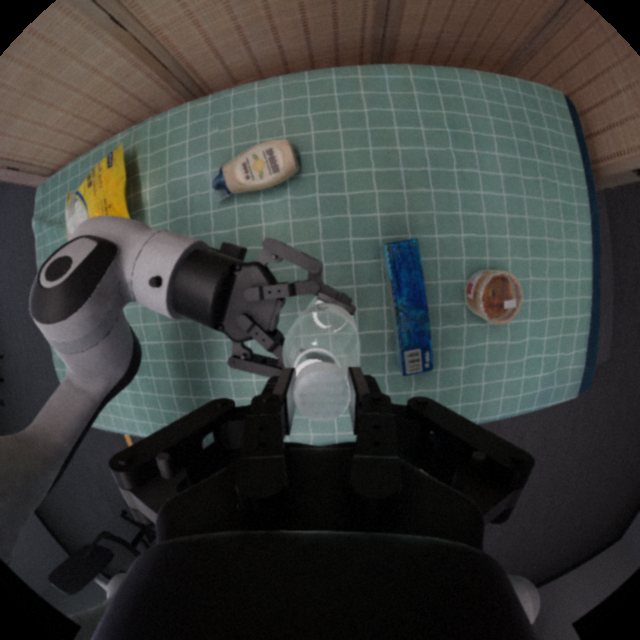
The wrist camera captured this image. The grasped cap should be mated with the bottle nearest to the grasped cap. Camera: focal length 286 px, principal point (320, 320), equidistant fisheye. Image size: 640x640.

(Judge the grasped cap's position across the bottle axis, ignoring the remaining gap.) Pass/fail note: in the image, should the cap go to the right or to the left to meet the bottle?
To the left
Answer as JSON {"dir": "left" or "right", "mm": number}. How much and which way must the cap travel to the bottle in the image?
{"dir": "left", "mm": 4.7}
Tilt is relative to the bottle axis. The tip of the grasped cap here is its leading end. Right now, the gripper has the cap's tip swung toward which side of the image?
Left
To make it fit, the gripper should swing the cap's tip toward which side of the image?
Right
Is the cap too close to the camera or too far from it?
Too close
